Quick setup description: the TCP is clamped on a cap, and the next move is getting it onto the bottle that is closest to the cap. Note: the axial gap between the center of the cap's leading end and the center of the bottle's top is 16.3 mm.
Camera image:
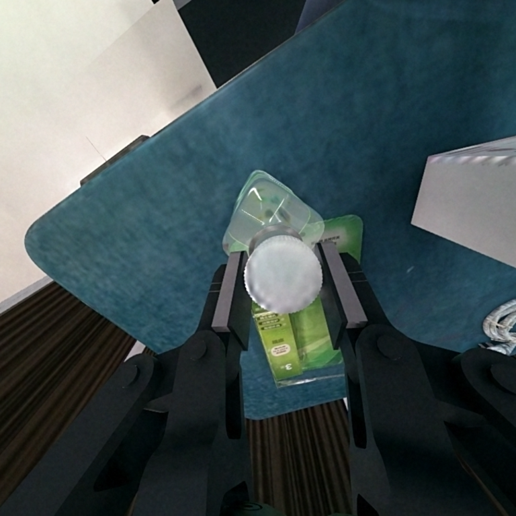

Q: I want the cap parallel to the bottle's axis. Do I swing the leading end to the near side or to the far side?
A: Near side

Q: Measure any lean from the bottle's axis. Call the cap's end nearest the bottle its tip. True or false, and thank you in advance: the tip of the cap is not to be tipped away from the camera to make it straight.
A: True

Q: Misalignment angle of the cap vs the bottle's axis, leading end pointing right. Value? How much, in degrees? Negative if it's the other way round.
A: 4

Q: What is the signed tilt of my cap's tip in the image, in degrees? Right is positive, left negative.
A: 4°

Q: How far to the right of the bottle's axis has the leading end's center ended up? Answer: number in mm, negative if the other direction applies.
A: 0.8

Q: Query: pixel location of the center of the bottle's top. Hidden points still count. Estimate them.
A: (276, 251)

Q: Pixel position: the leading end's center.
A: (282, 267)

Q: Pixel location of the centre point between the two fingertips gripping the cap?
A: (282, 270)

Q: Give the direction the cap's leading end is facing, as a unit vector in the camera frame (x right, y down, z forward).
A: [0.13, -0.23, 0.96]

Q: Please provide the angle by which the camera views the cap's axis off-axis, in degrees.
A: 16 degrees

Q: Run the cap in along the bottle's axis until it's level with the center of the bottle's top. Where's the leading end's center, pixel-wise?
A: (277, 251)

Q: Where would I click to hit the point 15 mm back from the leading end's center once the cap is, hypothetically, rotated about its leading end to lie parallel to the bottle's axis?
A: (287, 286)
